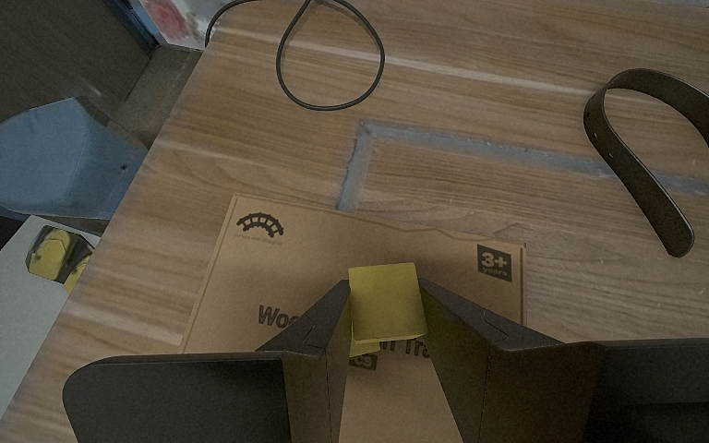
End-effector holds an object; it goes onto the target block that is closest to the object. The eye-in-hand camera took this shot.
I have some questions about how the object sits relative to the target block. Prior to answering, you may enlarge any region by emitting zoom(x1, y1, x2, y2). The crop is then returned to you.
zoom(250, 230, 430, 410)
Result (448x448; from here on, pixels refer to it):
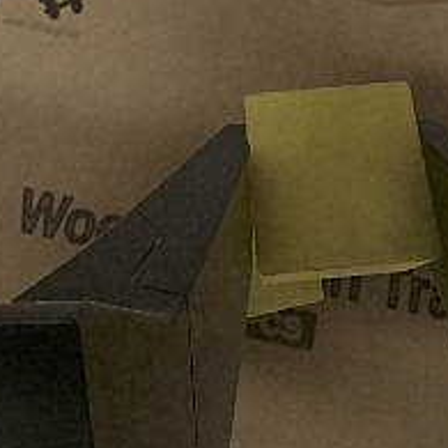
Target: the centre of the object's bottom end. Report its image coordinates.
(325, 199)
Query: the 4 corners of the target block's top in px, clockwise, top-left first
(179, 197), (297, 171), (325, 301), (200, 330)
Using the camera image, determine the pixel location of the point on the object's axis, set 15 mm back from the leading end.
(332, 184)
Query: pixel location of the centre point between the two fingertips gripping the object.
(315, 152)
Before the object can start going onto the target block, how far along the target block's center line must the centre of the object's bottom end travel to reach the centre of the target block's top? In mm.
Unclear from nearly end-on: roughly 11 to 27 mm. A side view would settle it.
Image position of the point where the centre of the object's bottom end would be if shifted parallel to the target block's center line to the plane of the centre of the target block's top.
(315, 196)
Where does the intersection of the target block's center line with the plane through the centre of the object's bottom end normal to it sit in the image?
(247, 260)
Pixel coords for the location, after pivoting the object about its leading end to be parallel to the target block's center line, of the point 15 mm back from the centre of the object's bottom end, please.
(333, 202)
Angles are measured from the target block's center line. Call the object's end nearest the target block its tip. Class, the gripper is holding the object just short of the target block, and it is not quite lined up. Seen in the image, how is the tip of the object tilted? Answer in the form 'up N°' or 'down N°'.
down 10°
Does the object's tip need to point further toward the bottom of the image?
No
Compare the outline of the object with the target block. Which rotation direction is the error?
Clockwise
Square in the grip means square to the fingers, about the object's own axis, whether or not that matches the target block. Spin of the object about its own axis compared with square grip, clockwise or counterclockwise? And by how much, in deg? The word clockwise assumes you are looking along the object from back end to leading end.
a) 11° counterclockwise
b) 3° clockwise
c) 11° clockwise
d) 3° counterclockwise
d
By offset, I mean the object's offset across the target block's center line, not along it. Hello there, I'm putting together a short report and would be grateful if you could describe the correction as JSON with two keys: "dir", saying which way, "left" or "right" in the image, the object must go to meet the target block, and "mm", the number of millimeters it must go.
{"dir": "left", "mm": 14}
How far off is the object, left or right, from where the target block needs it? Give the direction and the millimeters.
14 mm right
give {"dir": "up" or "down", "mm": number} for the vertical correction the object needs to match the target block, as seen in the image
{"dir": "down", "mm": 10}
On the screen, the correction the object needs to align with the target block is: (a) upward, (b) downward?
(b) downward
